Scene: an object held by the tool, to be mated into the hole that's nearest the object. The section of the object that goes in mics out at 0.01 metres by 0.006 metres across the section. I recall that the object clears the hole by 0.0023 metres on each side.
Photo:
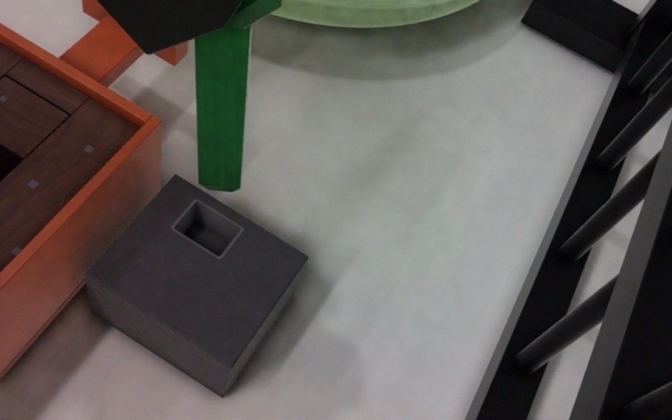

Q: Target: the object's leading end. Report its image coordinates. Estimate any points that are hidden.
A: (221,187)
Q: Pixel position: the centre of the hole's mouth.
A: (207,228)
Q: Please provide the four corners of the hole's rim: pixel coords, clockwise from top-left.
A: (196,200), (241,228), (219,257), (173,228)
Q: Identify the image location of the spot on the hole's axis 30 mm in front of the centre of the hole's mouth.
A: (216,167)
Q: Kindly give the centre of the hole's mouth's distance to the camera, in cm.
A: 20.1 cm
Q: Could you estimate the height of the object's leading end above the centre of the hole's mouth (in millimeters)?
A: 23 mm
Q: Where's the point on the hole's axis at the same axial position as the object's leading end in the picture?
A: (214,183)
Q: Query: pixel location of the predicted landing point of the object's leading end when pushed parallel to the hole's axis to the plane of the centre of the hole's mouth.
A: (214,232)
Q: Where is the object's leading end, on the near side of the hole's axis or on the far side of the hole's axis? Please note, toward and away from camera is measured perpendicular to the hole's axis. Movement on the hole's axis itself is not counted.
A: near side
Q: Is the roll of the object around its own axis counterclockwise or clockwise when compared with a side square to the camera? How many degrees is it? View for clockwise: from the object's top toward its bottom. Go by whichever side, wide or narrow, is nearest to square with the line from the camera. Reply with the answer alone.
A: clockwise, 6 degrees
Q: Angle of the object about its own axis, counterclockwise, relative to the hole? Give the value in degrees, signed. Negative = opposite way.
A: 28
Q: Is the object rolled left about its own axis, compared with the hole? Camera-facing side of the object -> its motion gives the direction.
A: no
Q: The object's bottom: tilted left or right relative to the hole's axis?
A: right
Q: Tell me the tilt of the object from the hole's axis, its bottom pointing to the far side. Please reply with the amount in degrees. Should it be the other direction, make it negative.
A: -1
